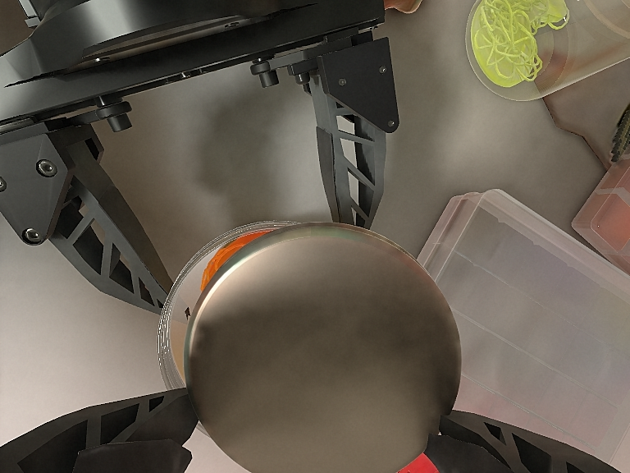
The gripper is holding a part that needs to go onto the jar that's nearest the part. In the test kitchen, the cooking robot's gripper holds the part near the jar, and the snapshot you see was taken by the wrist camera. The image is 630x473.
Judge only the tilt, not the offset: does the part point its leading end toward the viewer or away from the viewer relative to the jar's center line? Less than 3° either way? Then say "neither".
neither

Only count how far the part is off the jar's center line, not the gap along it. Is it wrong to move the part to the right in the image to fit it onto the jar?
Yes

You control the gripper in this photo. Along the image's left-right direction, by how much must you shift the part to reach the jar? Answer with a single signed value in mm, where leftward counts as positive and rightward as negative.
+12.7 mm

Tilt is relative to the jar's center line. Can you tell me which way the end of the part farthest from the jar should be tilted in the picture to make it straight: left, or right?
Right

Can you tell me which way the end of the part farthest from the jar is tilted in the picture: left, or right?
Left
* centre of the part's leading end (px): (321, 352)
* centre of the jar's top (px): (278, 341)
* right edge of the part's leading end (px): (451, 324)
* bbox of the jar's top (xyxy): [156, 224, 390, 454]
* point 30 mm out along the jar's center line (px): (282, 381)
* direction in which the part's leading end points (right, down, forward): [0.02, -0.13, 0.99]
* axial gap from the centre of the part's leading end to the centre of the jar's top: 12.6 mm
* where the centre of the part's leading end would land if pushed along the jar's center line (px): (315, 339)
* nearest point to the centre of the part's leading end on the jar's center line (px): (280, 355)
